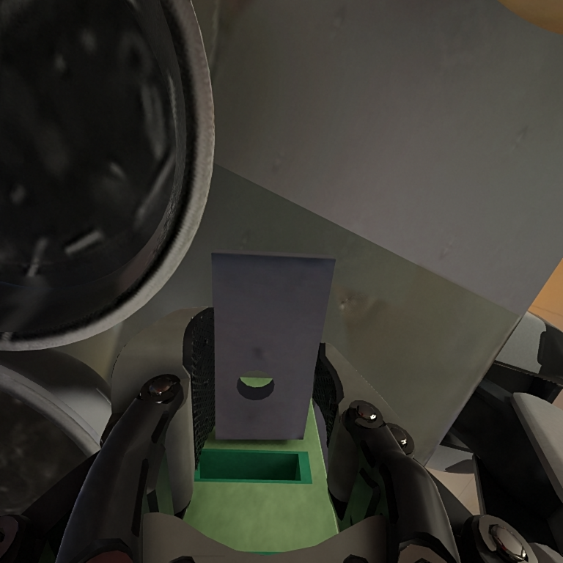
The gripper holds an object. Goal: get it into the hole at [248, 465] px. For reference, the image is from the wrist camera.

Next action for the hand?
Swing the object's back end 4 degrees away from the camera, pivoting on its leading end. Shift the object 6 mm left and 14 mm toward the camera. Then slide it straight in.
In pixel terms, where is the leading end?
(260, 431)
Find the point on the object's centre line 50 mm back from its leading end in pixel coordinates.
(263, 358)
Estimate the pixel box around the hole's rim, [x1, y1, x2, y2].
[190, 451, 301, 480]
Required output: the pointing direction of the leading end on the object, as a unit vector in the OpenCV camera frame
[-0.06, 0.94, 0.33]
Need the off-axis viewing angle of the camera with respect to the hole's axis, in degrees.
36 degrees
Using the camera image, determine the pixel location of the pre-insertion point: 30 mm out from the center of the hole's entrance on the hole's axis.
(250, 418)
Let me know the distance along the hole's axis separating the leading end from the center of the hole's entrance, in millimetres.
6 mm
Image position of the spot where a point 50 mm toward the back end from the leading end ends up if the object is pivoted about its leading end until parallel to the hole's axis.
(265, 354)
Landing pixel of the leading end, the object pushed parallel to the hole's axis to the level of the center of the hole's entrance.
(259, 439)
